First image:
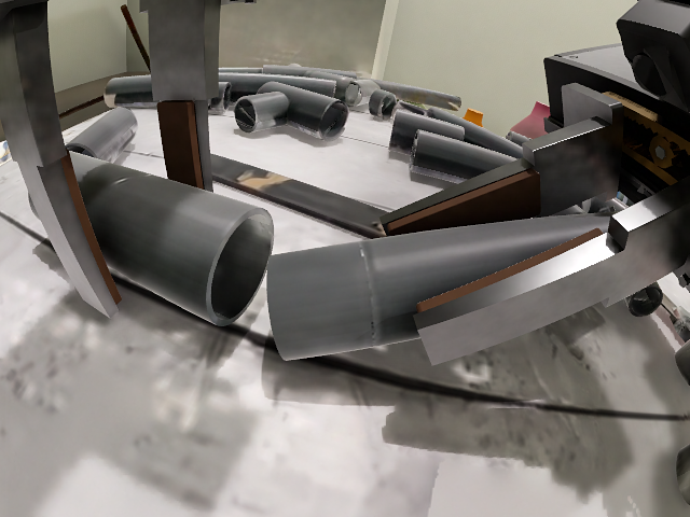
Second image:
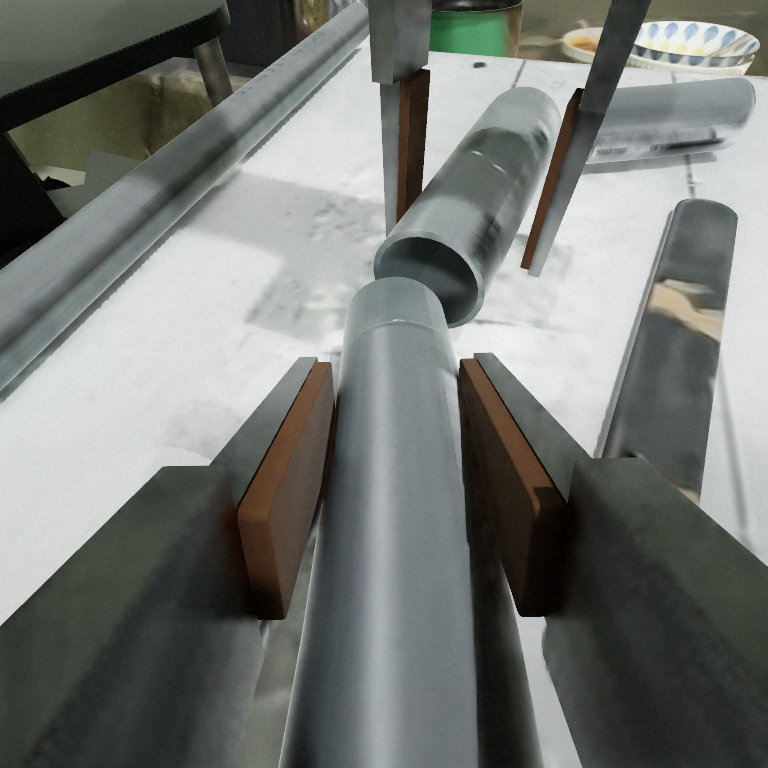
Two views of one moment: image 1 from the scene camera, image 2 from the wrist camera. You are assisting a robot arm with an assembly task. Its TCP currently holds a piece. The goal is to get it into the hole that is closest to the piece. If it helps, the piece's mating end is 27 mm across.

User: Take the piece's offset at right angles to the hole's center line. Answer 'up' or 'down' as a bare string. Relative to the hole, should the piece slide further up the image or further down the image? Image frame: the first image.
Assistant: up

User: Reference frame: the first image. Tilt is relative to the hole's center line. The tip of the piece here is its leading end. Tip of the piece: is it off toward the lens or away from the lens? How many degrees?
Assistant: Toward the lens, 4.3°

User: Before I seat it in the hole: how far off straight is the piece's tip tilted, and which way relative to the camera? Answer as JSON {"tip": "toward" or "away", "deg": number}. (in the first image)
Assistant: {"tip": "toward", "deg": 4.3}

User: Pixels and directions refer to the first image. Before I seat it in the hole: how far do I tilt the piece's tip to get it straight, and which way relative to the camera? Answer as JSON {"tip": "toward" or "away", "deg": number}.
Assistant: {"tip": "away", "deg": 4.3}

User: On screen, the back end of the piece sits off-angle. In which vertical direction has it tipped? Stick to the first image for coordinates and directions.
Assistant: Up

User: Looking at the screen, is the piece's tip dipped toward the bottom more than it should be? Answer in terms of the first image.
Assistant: Yes
